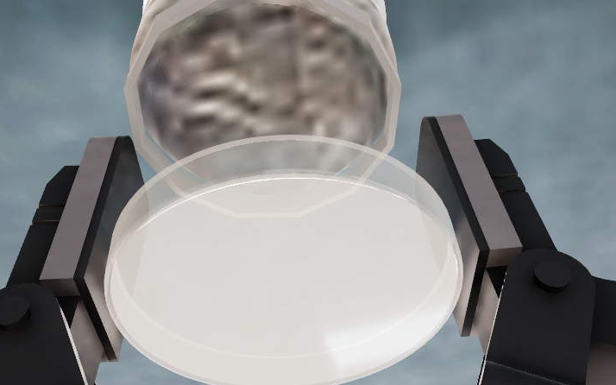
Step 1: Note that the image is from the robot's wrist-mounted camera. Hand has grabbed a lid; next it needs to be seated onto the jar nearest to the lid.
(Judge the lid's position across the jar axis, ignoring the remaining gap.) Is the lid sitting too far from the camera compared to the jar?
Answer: Yes
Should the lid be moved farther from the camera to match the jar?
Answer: No
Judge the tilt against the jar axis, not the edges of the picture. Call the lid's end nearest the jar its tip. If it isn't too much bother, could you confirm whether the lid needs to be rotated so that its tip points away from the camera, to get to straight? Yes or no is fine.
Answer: Yes
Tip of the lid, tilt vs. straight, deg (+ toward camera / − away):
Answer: 4°
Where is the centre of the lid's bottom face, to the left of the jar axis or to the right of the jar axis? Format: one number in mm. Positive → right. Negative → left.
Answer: 3.4
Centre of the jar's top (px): (264, 118)
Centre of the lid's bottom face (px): (284, 267)
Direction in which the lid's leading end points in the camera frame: [-0.06, -0.71, 0.70]
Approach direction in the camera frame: [-0.04, -0.66, 0.75]
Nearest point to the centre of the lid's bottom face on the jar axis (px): (263, 209)
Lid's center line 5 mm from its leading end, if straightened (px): (285, 288)
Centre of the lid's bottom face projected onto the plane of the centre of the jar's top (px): (282, 173)
